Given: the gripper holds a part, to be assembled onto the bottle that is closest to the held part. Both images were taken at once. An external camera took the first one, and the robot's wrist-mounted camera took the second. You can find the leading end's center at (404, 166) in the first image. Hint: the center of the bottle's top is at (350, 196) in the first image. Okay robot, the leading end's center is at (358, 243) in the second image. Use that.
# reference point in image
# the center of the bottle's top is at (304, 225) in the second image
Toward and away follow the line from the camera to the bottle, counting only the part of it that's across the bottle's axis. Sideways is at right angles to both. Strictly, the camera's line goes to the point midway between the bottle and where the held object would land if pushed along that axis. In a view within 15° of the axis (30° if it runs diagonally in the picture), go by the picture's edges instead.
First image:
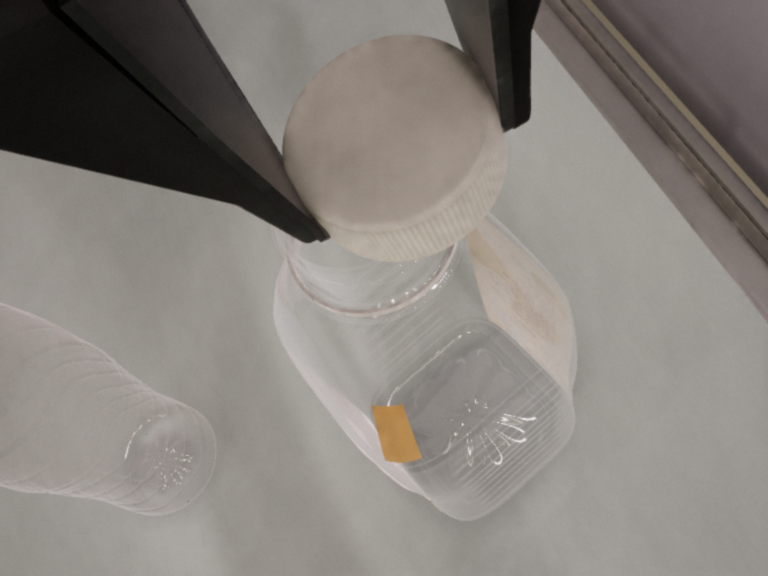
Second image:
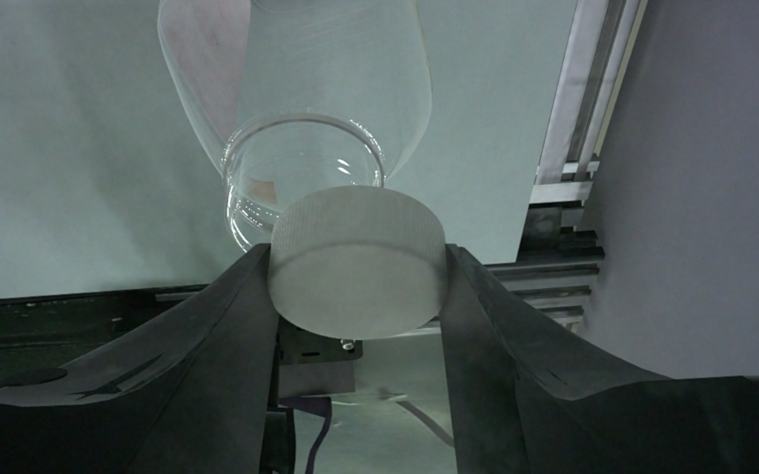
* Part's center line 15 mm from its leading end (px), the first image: (383, 128)
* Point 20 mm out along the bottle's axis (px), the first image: (320, 142)
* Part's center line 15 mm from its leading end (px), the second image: (357, 294)
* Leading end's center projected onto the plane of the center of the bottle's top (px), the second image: (357, 230)
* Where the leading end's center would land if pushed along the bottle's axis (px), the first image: (409, 178)
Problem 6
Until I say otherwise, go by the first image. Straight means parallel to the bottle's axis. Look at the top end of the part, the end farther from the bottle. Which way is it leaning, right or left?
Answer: Left
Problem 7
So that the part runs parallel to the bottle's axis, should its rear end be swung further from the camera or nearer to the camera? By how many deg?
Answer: Further, 5°
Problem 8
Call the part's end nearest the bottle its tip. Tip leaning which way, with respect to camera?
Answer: Away from the camera.
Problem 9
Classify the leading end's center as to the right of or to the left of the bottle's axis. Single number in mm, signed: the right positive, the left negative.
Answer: 13.2
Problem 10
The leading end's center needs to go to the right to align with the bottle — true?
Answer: No
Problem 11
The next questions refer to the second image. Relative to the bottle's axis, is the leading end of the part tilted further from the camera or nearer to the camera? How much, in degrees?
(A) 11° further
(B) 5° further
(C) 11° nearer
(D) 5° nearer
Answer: D
